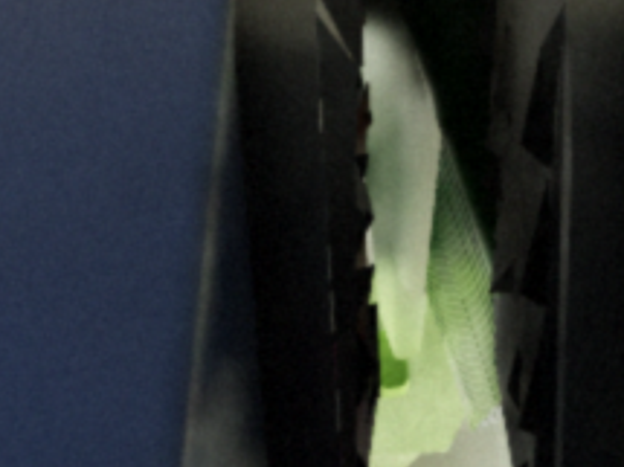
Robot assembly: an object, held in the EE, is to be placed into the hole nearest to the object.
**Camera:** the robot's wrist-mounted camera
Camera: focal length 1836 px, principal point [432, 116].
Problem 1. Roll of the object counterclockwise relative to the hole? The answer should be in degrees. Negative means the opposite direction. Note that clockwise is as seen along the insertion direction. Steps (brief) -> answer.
Across its leading end, its midline runs from [386, 334] to [414, 325]
Matched to the hole, that would run from [385, 330] to [415, 329]
So it's rolled about 15° counterclockwise
So: 15
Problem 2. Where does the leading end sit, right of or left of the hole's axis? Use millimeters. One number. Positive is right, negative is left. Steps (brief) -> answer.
Leading end at [400, 330], hole at [389, 363]
Gap along the axis ≈ 0.9 mm
Pushed straight in, it lands at [400, 329]
Its miss has a component of 11.1 px right
Scale that way ≈ 6.72 px/mm
Offset = 11.1 / 6.72 = 1.7 mm
So: 1.7
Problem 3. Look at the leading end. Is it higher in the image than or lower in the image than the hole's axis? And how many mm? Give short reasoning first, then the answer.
Leading end at [400, 330], hole at [389, 363]
Gap along the axis ≈ 0.9 mm
Pushed straight in, it lands at [400, 329]
Its miss has a component of 34.0 px up in the image
Scale that way ≈ 6.75 px/mm
Offset = 34.0 / 6.75 = 5.0 mm
So: higher, 5.0 mm
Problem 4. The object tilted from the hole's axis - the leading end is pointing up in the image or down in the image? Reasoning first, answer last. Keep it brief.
Leading end at [400, 330]
50 mm back along its center line: [400, 290]
If it were straight, that would be at [396, 357]
The difference has a component of 66.5 px up in the image
At about 8.26 px/mm, that's 66.5 / 8.26 = 8.1 mm
Its tail end leans asin(8.1 / 50) = 9° that way, so its leading end points down in the image
So: down
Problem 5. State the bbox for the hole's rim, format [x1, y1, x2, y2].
[370, 329, 408, 397]
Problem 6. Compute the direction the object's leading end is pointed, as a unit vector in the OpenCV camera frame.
[-0.02, 0.21, 0.98]
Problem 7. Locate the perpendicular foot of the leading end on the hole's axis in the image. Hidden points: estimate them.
[389, 364]
